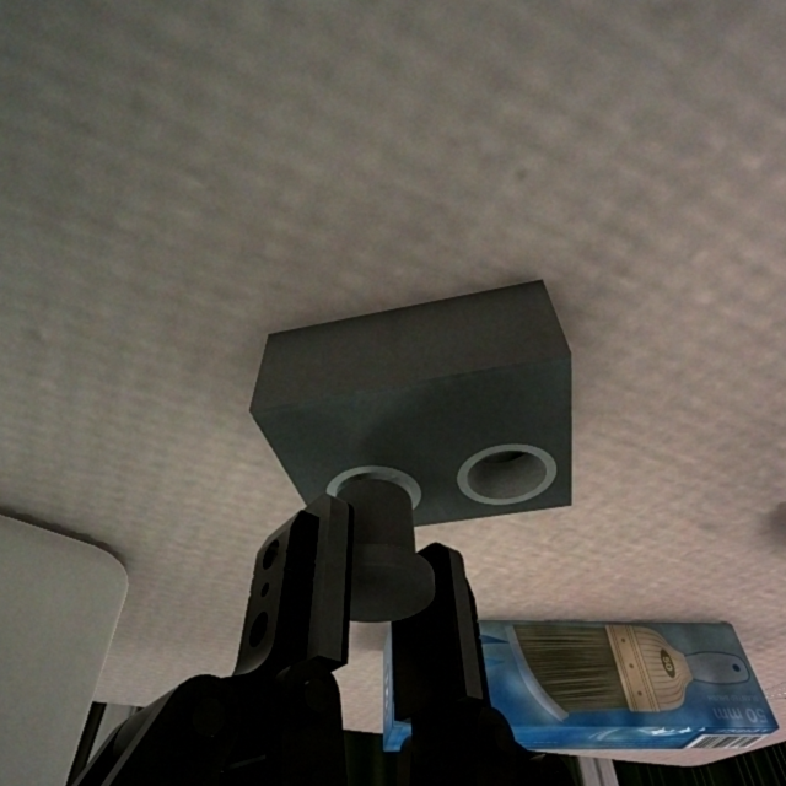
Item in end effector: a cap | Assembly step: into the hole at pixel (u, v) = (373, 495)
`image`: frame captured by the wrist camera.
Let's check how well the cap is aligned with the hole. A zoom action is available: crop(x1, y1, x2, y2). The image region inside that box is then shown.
crop(200, 360, 560, 720)
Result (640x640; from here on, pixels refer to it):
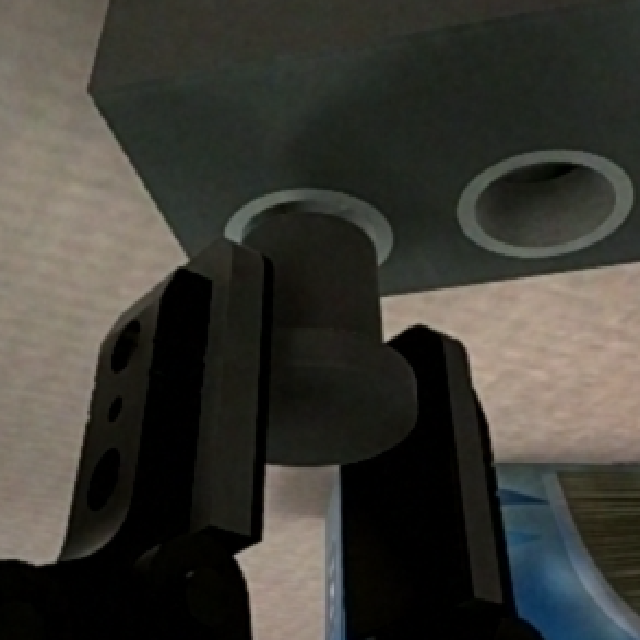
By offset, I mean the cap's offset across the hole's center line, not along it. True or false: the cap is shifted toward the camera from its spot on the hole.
True
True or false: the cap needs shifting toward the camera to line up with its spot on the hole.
False
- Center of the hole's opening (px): (308, 241)
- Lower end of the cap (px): (307, 249)
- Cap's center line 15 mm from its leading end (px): (306, 337)
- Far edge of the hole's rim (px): (307, 279)
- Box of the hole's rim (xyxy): [240, 199, 375, 279]
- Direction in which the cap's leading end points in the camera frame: [-0.01, -0.69, 0.72]
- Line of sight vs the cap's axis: 55°
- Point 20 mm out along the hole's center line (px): (306, 345)
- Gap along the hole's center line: 12 mm
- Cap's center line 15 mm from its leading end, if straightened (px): (305, 337)
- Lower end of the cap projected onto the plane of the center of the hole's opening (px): (308, 185)
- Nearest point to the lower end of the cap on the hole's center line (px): (307, 304)
